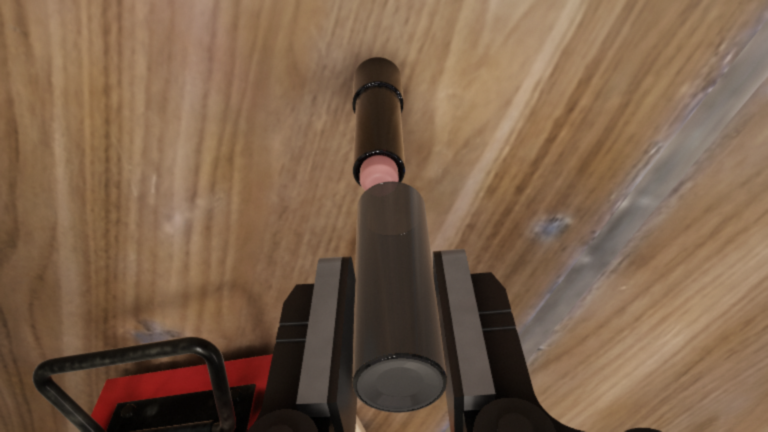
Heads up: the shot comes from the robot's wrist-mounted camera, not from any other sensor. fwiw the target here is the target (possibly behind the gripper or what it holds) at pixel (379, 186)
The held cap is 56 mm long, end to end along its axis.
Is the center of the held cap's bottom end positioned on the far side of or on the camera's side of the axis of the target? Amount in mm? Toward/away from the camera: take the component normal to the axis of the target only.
camera's side, 2.2 mm

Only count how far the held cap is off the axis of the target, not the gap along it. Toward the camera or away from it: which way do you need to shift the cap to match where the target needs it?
Away

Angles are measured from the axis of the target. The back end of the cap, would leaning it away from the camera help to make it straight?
Yes

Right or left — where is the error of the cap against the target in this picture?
Right

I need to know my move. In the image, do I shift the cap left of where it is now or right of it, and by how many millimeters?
Left of it, 3.1 mm
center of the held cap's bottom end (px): (390, 209)
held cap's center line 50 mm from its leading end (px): (398, 359)
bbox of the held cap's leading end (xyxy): [356, 181, 424, 236]
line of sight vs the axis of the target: 37.5°
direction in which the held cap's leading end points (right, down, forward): [-0.02, -0.60, 0.80]

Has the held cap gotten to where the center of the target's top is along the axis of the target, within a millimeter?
no
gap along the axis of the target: 13.5 mm
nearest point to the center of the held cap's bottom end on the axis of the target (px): (379, 216)
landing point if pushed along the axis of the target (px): (389, 179)
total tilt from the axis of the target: 3.5°
